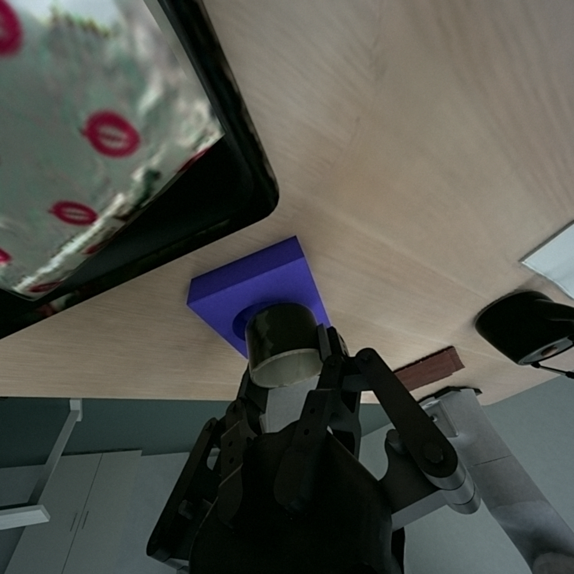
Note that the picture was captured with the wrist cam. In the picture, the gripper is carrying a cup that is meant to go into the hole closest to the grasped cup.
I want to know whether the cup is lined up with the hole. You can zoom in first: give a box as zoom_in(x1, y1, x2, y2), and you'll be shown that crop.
zoom_in(200, 230, 360, 390)
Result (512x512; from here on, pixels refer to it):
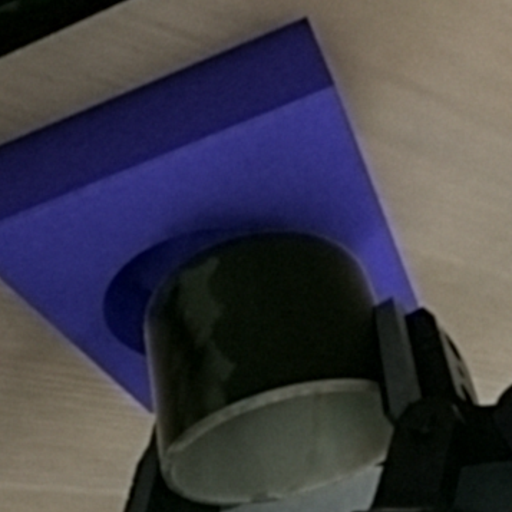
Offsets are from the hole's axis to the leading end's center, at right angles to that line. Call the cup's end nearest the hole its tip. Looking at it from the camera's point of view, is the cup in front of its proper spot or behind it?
front
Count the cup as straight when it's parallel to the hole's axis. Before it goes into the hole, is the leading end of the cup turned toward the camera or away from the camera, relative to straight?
toward
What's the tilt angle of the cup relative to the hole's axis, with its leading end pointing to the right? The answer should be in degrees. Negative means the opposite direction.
-2
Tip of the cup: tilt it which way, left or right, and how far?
2° to the right
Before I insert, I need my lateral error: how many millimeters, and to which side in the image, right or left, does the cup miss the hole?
11.3 mm, right
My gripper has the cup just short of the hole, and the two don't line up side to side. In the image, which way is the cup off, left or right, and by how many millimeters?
Right, 11.3 mm
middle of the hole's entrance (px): (213, 301)
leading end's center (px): (254, 290)
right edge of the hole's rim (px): (319, 282)
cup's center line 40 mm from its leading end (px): (287, 435)
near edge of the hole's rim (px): (198, 229)
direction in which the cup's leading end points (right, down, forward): [-0.21, -0.71, 0.67]
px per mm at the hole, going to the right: 3.5
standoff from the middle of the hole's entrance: 9.7 mm
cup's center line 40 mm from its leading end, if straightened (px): (282, 432)
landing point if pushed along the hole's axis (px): (248, 261)
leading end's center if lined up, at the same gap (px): (217, 330)
